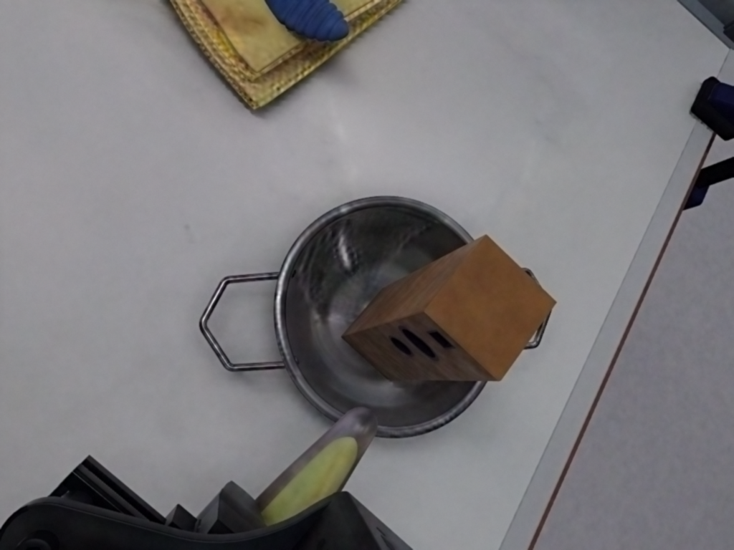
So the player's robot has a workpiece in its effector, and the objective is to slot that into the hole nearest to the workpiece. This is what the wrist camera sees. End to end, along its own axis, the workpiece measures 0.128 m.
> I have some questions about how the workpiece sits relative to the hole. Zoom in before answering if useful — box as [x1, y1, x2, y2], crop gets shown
[230, 290, 480, 540]
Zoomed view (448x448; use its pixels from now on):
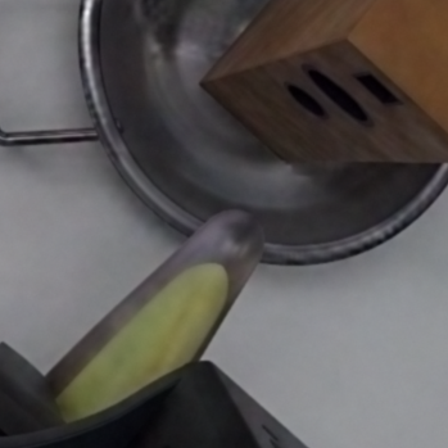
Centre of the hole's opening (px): [338, 95]
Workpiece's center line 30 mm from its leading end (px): [128, 362]
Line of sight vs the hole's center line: 74 deg
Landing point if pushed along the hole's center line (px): [348, 97]

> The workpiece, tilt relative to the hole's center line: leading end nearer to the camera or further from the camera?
Nearer

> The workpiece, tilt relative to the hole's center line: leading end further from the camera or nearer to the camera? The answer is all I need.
Nearer

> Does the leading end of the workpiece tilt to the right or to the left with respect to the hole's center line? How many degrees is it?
Right, 3 deg

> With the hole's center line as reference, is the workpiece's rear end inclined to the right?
No

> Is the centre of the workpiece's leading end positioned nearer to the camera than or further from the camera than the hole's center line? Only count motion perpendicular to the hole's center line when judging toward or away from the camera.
Nearer

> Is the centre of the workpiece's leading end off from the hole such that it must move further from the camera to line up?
Yes
